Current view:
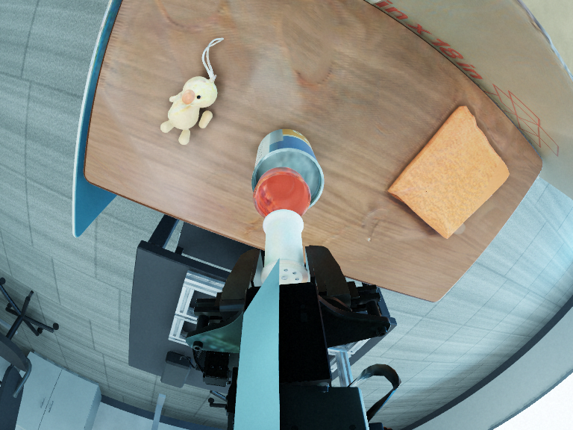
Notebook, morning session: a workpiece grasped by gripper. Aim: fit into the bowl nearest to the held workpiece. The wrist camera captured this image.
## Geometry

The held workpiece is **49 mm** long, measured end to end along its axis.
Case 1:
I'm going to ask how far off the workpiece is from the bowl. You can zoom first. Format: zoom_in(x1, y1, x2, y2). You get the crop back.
zoom_in(160, 130, 330, 300)
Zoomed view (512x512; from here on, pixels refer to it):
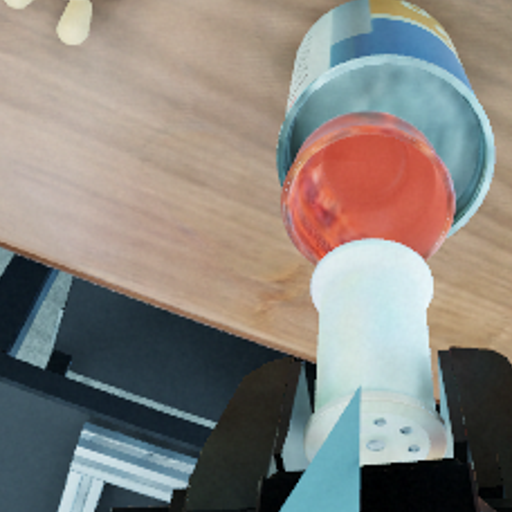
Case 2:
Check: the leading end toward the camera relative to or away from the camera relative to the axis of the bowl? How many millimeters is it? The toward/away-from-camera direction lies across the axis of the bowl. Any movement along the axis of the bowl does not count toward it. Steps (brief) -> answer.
Leading end at (371, 286), bowl at (368, 208)
Gap along the axis ≈ 29.7 mm
Pushed straight in, it lands at (368, 227)
Its miss has a component of 18.7 px away from the camera
Scale that way ≈ 3.27 px/mm
Offset = 18.7 / 3.27 = 5.7 mm
=> Away, 5.7 mm
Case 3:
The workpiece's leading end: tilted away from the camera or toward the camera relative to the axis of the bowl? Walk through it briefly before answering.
Leading end at (371, 286)
30 mm back along its center line: (374, 377)
If it were straight, that would be at (376, 362)
The difference has a component of 15.9 px away from the camera
At about 3.66 px/mm, that's 15.9 / 3.66 = 4.3 mm
Its tail end leans asin(4.3 / 30) = 8° that way, so its leading end points toward the camera
=> Toward
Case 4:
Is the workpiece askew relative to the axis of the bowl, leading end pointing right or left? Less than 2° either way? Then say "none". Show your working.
Leading end at (371, 286)
30 mm back along its center line: (374, 377)
If it were straight, that would be at (376, 362)
The difference has a component of 3.2 px left
At about 4.69 px/mm, that's 3.2 / 4.69 = 0.7 mm
Its tail end leans asin(0.7 / 30) = 1° that way, so its leading end points right
=> none
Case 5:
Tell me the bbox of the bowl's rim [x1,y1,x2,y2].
[289, 135, 447, 275]
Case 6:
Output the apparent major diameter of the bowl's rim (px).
158 px
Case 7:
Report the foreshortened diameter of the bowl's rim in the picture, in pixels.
140 px
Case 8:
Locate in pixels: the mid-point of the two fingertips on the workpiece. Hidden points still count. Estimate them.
(373, 390)
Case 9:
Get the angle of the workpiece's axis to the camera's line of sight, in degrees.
41°
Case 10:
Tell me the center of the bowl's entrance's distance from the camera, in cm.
22.5 cm
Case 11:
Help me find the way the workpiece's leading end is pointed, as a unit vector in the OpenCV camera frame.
[-0.02, -0.63, 0.78]
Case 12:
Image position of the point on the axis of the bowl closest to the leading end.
(371, 266)
